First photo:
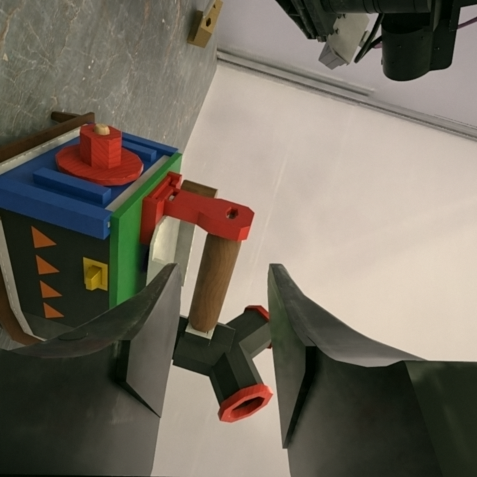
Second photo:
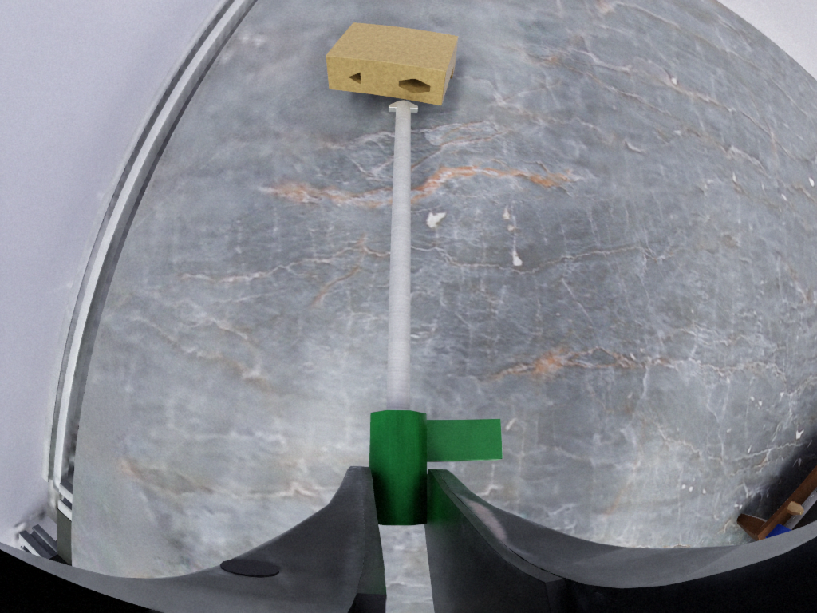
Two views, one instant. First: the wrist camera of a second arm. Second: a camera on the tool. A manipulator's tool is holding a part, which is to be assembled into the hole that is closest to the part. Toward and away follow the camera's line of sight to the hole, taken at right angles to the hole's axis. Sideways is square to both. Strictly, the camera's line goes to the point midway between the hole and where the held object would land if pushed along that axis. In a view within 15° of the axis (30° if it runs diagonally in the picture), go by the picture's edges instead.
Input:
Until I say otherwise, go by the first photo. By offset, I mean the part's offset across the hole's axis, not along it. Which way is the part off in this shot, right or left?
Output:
It's off to the left.
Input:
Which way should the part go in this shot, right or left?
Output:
It should go right.
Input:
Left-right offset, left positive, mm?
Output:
9.5 mm
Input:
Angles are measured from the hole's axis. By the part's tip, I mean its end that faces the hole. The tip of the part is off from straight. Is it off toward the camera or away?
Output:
away
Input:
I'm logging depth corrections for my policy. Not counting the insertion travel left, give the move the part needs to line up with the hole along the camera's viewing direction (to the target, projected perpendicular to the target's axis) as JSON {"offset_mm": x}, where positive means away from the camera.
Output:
{"offset_mm": -3.5}
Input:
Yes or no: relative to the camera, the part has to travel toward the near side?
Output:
Yes
